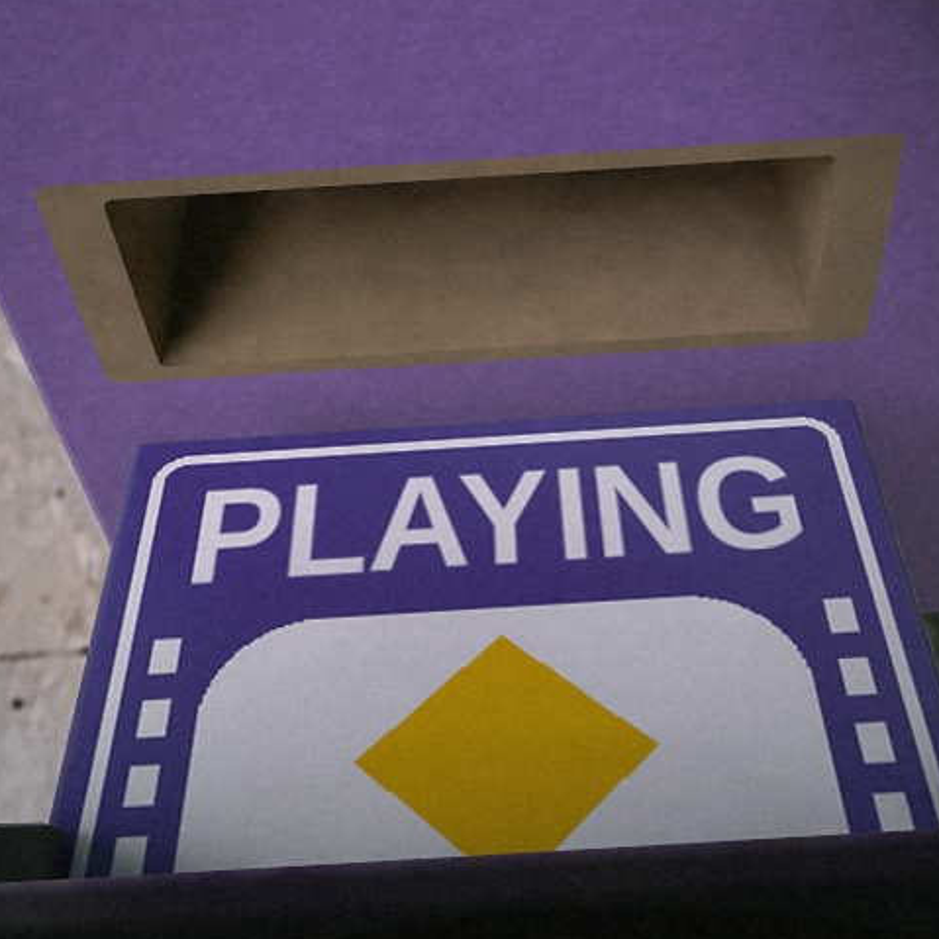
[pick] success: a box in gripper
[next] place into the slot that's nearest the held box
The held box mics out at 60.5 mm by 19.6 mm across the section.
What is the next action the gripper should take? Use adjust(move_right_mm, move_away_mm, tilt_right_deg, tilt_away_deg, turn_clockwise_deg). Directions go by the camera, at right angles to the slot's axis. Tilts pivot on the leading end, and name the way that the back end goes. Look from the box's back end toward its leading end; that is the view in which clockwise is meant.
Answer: adjust(-1.3, -11.0, 0, 7, 0)
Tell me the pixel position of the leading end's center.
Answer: (498, 495)
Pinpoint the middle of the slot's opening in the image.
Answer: (476, 268)
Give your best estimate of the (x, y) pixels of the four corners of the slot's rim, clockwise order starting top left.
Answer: (101, 200), (838, 154), (810, 329), (159, 367)
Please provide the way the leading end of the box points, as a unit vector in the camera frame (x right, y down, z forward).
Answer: [-0.03, -0.65, 0.76]
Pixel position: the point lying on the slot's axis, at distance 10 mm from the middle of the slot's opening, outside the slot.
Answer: (478, 351)
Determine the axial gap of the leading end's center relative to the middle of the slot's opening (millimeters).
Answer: 17.4
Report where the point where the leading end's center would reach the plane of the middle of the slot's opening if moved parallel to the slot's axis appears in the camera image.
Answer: (493, 348)
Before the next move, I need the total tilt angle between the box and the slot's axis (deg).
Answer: 7
